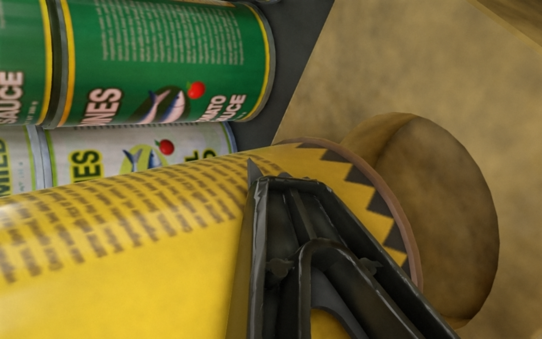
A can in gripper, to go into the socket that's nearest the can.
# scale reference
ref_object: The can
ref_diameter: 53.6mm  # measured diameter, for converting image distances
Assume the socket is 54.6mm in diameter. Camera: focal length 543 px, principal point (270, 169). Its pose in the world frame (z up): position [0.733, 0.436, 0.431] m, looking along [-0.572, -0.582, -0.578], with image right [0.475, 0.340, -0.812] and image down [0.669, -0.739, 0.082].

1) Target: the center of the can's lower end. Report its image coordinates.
(319, 256)
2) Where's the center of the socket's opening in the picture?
(395, 225)
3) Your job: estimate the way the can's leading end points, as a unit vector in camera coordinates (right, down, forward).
[0.74, -0.17, 0.65]
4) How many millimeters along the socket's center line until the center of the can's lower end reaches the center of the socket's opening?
23 mm
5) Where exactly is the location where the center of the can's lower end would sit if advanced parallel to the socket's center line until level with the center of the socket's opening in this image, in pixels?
(389, 240)
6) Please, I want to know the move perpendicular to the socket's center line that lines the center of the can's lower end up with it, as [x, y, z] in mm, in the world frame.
[-0.8, 4.5, 0.0]
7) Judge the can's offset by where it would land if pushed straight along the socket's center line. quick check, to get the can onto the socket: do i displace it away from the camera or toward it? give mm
toward the camera, 3 mm
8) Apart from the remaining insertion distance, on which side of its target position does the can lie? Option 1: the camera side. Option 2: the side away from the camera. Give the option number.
2
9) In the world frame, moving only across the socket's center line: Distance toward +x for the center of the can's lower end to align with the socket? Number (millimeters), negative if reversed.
-1
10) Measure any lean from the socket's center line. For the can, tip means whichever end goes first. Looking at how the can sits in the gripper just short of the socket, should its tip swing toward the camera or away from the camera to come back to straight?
Its tip should swing 4° toward the camera.
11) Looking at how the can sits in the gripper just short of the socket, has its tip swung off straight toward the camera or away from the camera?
Its tip has swung 4° away from the camera.
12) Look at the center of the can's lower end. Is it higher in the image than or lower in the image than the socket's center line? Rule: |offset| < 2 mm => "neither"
Lower
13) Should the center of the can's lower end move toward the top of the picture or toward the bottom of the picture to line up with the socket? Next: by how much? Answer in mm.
3 mm up
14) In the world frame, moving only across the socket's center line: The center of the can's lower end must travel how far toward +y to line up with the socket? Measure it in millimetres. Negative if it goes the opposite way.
4
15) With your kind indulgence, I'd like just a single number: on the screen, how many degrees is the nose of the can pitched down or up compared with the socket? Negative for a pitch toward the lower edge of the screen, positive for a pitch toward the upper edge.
+6°
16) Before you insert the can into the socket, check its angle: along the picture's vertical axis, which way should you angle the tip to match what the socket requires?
Down
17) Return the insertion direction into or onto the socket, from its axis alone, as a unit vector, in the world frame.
[0.00, 0.00, -1.00]
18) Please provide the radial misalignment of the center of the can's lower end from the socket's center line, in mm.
5
